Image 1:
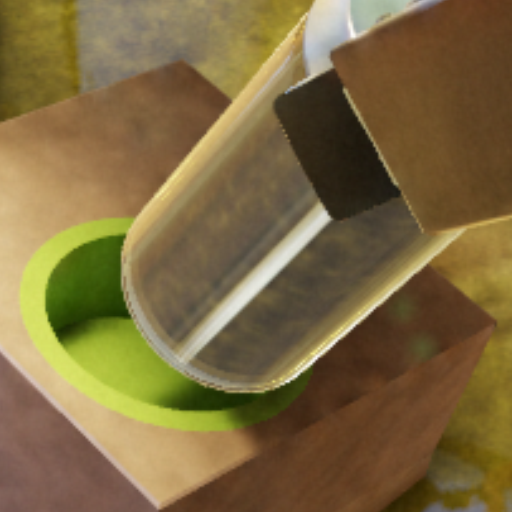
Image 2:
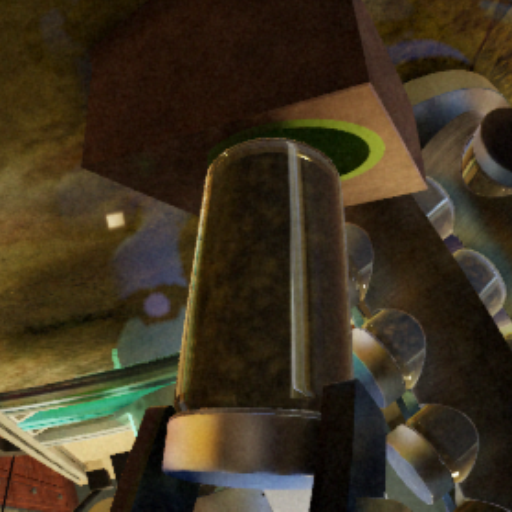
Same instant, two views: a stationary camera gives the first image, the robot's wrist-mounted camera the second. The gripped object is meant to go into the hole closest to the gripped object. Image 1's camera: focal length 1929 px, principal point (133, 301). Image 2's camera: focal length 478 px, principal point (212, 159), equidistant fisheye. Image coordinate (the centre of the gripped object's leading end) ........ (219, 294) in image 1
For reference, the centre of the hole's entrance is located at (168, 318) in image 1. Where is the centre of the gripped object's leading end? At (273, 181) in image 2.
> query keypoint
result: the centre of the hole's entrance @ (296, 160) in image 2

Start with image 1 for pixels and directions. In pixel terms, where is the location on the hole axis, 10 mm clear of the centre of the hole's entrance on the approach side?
(181, 281)
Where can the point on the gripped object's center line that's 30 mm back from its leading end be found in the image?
(289, 222)
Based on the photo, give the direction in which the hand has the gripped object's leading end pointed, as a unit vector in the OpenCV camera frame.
[-0.39, 0.43, 0.82]
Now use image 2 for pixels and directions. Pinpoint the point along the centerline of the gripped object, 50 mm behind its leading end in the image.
(268, 325)
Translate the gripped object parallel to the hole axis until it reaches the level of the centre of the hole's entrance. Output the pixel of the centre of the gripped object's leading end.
(271, 160)
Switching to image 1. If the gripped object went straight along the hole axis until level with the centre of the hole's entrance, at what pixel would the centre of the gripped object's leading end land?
(209, 321)
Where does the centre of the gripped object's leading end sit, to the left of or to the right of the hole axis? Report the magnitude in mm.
Right, 7.6 mm
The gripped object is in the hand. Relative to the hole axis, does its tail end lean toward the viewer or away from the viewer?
Toward
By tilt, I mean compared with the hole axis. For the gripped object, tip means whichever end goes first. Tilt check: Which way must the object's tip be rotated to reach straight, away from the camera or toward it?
The tip must be rotated 16° toward the camera.
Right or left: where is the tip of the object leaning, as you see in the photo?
left
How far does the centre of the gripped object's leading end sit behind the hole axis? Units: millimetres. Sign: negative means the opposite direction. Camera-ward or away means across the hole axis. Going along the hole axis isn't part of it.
3.2
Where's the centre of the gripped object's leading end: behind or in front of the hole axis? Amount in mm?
Behind, 3.2 mm
